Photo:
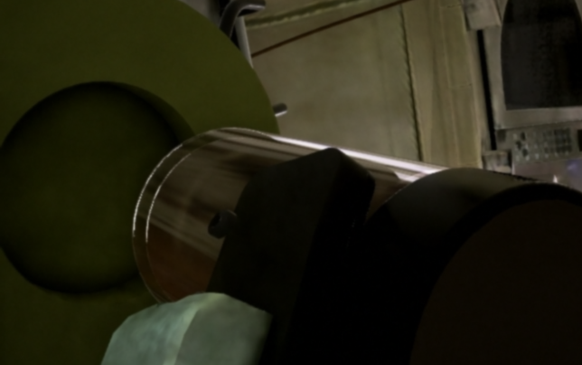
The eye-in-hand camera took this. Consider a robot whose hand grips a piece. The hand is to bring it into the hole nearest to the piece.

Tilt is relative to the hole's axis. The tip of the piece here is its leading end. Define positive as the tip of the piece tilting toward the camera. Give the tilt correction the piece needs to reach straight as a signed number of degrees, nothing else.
2
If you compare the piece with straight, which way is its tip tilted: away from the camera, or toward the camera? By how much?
Away from the camera, 2 degrees
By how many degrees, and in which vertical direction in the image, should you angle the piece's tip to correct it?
3° down
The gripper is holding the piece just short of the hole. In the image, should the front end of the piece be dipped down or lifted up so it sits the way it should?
down
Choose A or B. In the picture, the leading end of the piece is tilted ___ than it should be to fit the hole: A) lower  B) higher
B
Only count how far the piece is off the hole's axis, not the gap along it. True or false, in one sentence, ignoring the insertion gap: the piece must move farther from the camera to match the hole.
False, it must not move farther from the camera.
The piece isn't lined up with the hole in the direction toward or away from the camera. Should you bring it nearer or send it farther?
Nearer
